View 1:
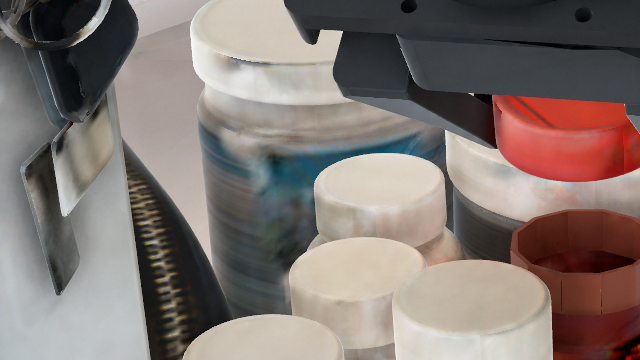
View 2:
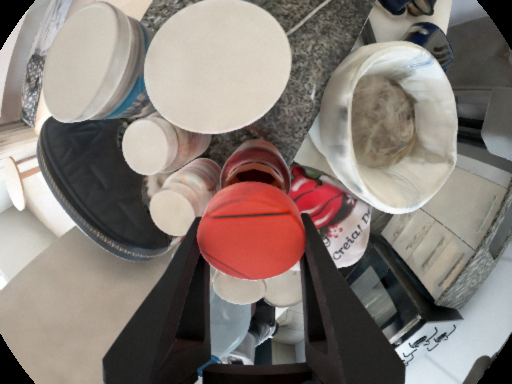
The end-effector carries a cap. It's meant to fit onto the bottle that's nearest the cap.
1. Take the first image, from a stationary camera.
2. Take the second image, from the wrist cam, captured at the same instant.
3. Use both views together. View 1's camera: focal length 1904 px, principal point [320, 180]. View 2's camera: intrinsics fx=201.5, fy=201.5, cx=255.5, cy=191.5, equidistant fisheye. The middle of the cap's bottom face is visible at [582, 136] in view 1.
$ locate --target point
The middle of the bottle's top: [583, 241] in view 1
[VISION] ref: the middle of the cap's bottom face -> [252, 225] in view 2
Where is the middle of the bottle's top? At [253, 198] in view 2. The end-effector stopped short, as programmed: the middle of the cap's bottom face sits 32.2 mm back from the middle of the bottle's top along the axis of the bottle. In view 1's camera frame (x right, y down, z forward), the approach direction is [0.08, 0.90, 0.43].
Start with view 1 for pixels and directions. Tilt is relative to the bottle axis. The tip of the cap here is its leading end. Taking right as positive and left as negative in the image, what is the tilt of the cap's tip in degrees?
1.8°

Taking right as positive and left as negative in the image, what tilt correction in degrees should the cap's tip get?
-1.8°

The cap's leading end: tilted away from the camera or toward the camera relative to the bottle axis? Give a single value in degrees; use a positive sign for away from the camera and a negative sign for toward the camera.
7.6

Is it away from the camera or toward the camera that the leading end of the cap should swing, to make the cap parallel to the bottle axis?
toward
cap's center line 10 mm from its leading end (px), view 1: [580, 105]
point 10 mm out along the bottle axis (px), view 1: [582, 209]
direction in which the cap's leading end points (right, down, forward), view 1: [0.12, 0.84, 0.54]
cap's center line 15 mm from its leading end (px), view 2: [251, 246]
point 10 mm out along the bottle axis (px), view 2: [253, 205]
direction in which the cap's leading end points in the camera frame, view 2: [0.02, -0.47, 0.88]
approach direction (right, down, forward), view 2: [0.02, -0.35, 0.94]
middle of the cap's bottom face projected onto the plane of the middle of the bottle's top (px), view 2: [254, 199]
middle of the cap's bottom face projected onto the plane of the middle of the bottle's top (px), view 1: [584, 242]

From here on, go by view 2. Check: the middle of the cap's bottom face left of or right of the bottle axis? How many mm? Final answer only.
right, 0.4 mm
